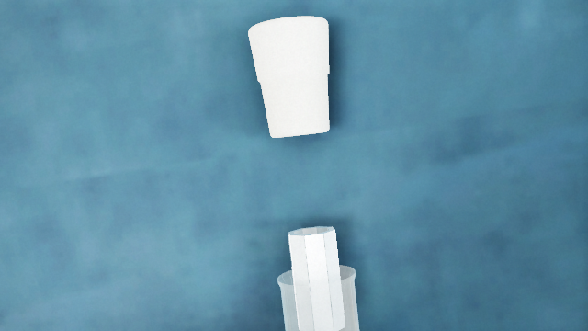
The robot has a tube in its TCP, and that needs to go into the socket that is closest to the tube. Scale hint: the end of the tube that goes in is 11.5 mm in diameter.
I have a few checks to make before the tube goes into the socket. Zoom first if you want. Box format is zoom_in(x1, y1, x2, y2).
zoom_in(190, 71, 450, 331)
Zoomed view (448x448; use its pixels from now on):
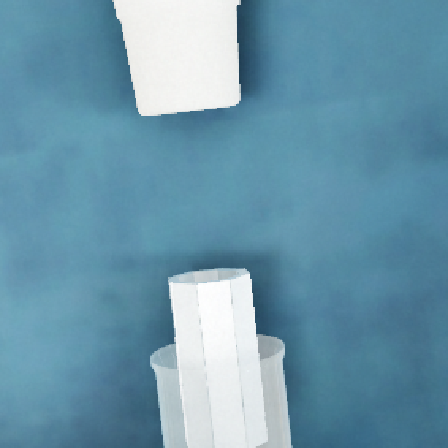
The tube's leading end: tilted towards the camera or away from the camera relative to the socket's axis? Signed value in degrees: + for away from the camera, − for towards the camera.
1
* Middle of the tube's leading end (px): (208, 275)
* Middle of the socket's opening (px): (189, 110)
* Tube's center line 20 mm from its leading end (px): (223, 410)
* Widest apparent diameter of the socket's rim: 89 px
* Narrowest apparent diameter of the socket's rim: 1 px
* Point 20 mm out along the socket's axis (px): (205, 247)
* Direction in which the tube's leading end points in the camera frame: [-0.11, -0.99, -0.05]
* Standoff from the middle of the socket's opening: 0.0242 m
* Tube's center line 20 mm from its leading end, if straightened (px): (223, 410)
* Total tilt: 1°
